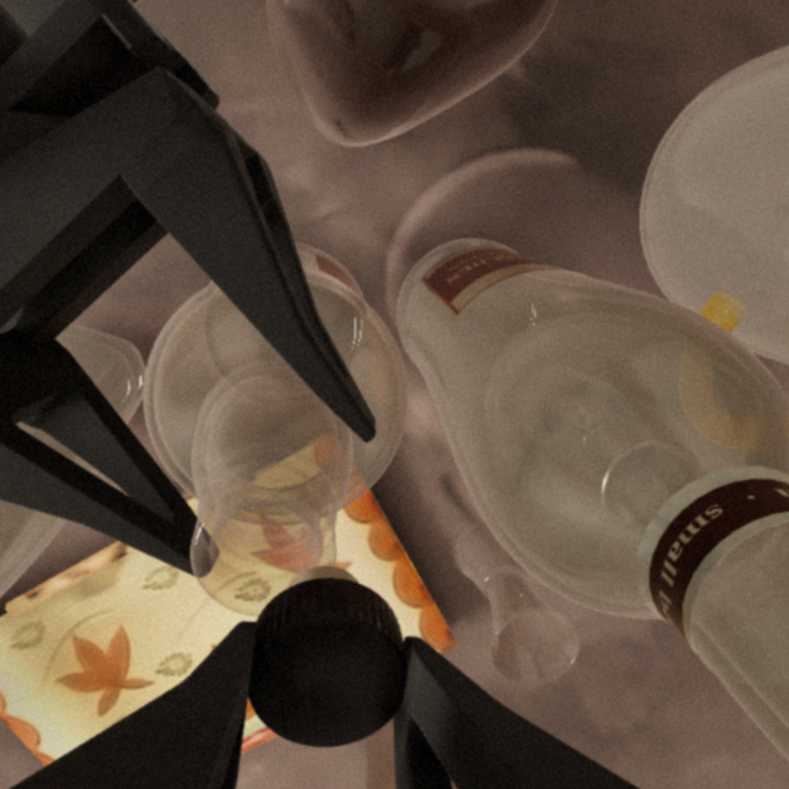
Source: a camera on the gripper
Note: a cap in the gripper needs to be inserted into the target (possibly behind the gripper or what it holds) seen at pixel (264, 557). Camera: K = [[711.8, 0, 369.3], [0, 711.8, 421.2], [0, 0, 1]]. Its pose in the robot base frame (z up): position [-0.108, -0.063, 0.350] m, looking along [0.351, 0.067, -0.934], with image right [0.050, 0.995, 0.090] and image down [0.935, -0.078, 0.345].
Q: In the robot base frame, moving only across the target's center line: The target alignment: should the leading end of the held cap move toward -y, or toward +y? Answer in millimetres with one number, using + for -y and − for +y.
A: 12.0
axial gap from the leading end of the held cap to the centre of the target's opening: 3.2 mm
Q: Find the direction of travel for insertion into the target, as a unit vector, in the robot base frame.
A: [0.00, 0.00, -1.00]
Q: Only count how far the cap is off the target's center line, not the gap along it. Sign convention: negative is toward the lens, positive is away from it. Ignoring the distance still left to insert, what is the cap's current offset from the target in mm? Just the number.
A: 7.2
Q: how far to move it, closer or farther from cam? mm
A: closer, 7.2 mm
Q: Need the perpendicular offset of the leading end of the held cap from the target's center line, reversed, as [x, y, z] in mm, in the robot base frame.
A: [-8.4, -12.0, 0.0]
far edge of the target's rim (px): [264, 605]
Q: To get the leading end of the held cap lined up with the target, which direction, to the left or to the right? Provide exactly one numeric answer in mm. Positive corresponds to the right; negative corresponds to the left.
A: -12.7
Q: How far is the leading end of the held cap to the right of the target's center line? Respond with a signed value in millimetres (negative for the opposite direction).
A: 12.7
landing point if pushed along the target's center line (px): [324, 587]
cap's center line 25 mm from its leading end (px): [328, 677]
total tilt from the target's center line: 1 degree
